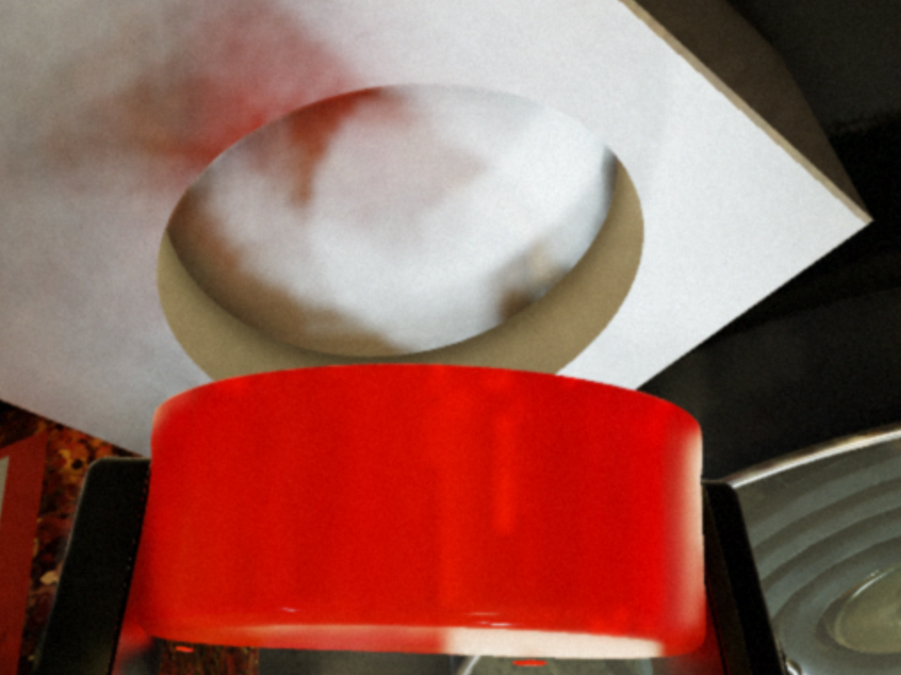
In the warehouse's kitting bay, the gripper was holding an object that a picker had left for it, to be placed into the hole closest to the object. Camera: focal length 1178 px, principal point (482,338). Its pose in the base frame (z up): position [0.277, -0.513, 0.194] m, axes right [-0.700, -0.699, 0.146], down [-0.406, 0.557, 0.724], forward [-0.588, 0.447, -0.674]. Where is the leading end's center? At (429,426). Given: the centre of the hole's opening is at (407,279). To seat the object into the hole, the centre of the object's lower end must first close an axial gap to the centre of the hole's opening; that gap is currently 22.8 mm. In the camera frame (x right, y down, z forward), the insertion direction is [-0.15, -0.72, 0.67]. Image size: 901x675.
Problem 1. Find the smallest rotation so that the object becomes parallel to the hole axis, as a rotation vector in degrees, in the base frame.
[24, 12, 0]
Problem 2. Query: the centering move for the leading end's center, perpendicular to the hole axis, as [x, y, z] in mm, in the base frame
[-0.1, 0.1, 0.0]
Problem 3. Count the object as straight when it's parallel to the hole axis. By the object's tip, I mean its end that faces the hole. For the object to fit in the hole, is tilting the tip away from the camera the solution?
Yes
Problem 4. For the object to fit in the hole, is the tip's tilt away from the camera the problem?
No
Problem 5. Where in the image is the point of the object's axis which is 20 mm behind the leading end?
(422,619)
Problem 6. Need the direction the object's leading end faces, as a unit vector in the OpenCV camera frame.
[0.02, -0.95, 0.30]
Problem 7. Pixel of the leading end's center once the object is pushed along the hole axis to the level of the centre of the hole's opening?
(407,278)
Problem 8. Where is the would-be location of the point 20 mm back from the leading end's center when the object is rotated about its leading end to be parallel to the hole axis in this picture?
(453,590)
